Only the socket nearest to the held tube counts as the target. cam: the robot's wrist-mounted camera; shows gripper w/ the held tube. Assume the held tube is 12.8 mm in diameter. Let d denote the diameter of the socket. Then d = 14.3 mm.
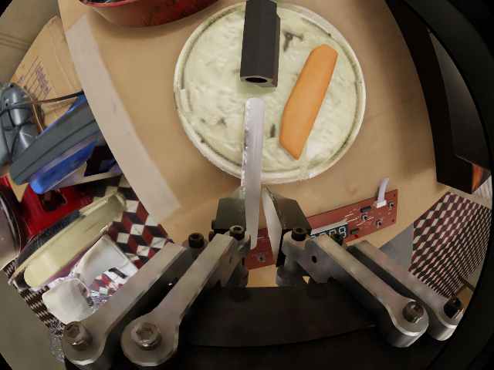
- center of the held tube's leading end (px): [255, 100]
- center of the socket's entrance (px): [256, 80]
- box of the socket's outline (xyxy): [245, 77, 267, 82]
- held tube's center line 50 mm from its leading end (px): [251, 174]
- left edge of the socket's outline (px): [244, 79]
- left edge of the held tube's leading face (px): [246, 99]
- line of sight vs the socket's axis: 76°
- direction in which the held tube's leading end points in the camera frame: [0.06, -1.00, -0.06]
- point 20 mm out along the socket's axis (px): [254, 109]
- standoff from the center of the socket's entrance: 12.7 mm
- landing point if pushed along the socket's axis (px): [256, 82]
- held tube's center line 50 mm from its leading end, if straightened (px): [250, 172]
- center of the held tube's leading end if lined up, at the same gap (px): [254, 98]

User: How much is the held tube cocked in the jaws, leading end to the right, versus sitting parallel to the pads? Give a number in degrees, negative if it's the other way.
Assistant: 1

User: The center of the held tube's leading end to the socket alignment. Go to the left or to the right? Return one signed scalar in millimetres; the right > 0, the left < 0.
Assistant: -0.6

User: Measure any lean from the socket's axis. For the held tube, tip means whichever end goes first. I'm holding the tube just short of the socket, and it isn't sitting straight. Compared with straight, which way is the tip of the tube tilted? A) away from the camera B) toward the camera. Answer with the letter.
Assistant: A

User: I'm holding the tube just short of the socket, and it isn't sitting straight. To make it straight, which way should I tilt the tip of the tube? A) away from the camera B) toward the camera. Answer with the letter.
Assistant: B

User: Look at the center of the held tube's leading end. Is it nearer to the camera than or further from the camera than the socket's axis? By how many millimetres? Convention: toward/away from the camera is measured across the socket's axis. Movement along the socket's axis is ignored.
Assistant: Hard to tell from this view: somewhere between 3.0 mm nearer and 9.0 mm further. A closer look or another angle would help.
